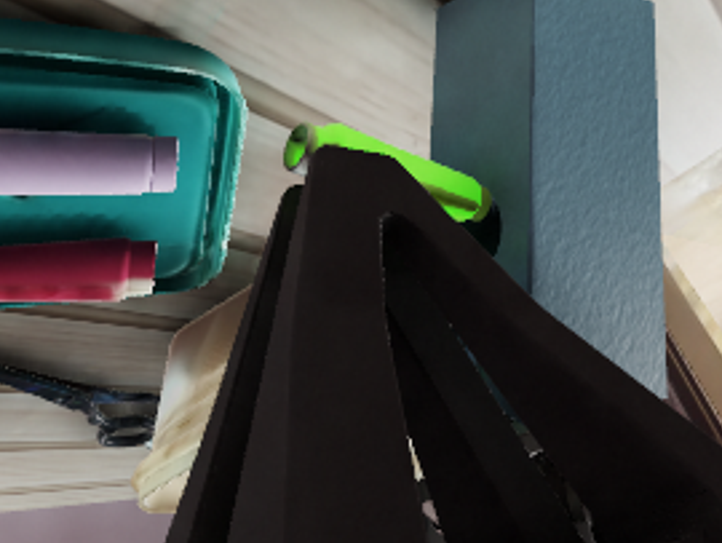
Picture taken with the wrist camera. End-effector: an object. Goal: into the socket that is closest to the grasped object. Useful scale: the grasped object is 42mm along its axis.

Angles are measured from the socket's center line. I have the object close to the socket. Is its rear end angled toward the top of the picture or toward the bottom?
Top

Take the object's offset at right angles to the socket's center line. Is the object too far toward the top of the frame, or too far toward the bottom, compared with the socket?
Too far toward the top

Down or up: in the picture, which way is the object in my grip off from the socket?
up

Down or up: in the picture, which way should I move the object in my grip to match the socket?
down

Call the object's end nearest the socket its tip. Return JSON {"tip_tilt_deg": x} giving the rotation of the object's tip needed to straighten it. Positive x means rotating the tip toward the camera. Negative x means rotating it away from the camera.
{"tip_tilt_deg": 8}

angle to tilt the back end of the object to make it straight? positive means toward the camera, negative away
-8°

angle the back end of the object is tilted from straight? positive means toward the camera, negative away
+8°
